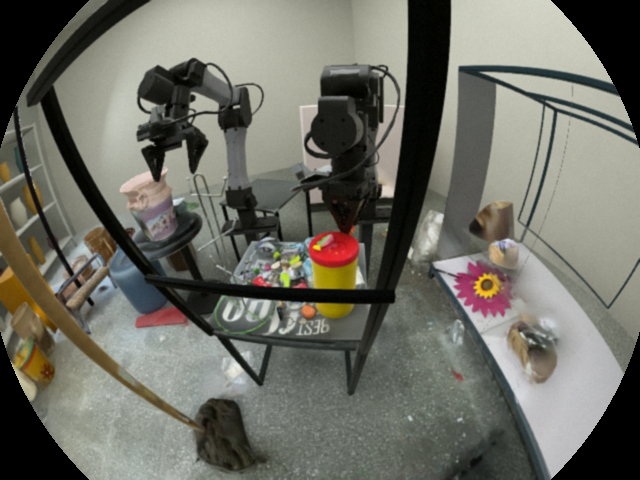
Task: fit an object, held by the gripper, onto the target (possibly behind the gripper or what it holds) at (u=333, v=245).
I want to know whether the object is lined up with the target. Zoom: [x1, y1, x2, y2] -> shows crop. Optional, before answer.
[250, 160, 400, 310]
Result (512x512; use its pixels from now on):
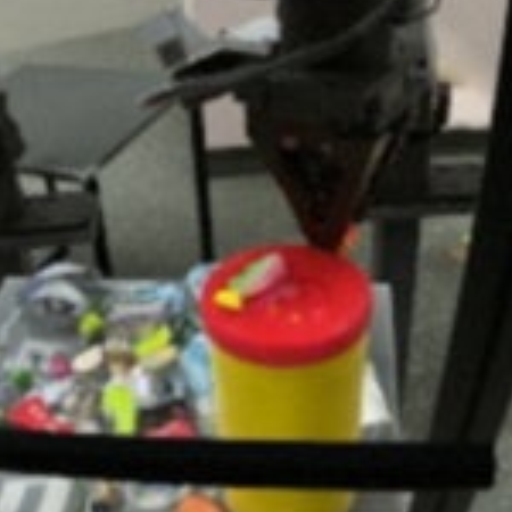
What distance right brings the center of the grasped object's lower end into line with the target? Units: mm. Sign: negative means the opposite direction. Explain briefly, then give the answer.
Leading end at (333,238), target at (285,290)
Gap along the axis ≈ 3.8 mm
Pushed straight on, it lands at (333,244)
Its miss has a component of 47.5 px right
Scale that way ≈ 1.91 px/mm
Offset = 47.5 / 1.91 = 24.9 mm
Answer: -24.9
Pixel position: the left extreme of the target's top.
(200,290)
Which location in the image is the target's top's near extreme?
(283,346)
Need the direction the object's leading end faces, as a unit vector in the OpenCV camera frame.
[0.05, 0.82, 0.57]
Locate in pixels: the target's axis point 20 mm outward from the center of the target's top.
(285,257)
